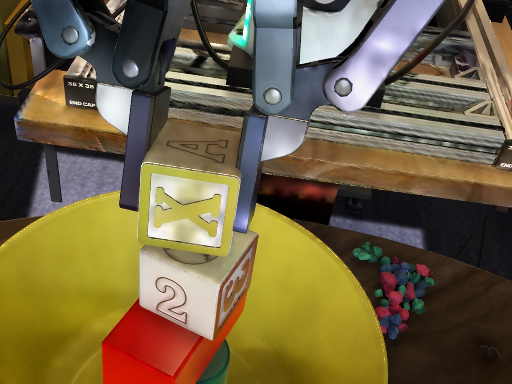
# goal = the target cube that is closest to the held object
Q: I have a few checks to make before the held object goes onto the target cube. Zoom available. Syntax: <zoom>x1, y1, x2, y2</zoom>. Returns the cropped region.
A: <zoom>110, 104, 390, 384</zoom>
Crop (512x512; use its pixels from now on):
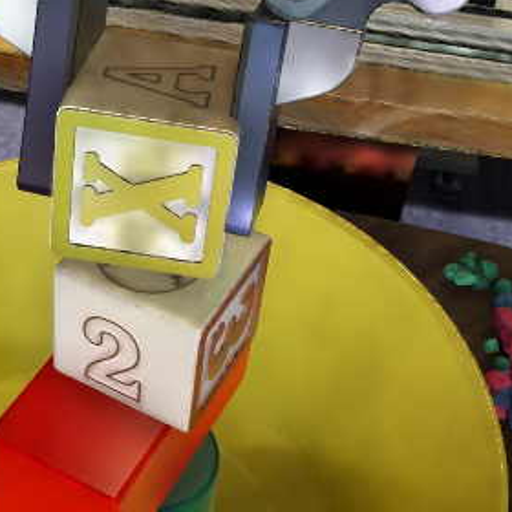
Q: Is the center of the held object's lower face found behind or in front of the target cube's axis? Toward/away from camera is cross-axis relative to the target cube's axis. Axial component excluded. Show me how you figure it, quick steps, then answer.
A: Bottom at (145, 220), target cube at (166, 250)
Gap along the axis ≈ 5.9 mm
Pushed straight on, it lands at (143, 243)
Its miss has a component of 5.0 px away from the viewer
Scale that way ≈ 3.88 px/mm
Offset = 5.0 / 3.88 = 1.3 mm
Final answer: behind
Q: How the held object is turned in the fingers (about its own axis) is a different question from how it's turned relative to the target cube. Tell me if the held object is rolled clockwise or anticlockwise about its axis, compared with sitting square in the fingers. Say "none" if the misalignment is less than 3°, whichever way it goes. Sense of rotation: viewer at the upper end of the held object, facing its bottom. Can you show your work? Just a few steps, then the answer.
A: Across its bottom, its midline runs from (65, 209) to (224, 232)
Square in the fingers, that would run from (67, 204) to (223, 237)
So it's rolled about 6° anticlockwise
Final answer: anticlockwise
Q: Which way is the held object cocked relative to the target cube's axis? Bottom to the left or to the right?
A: left
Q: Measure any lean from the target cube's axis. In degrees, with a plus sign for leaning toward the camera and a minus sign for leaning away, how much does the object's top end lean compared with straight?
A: -10°
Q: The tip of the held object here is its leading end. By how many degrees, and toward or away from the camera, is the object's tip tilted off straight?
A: 10 degrees, toward the camera.
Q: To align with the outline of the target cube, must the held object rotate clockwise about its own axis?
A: yes
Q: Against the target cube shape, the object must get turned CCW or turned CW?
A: CW
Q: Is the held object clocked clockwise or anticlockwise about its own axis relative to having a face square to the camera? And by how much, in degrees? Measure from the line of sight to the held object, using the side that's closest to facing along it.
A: 4° clockwise
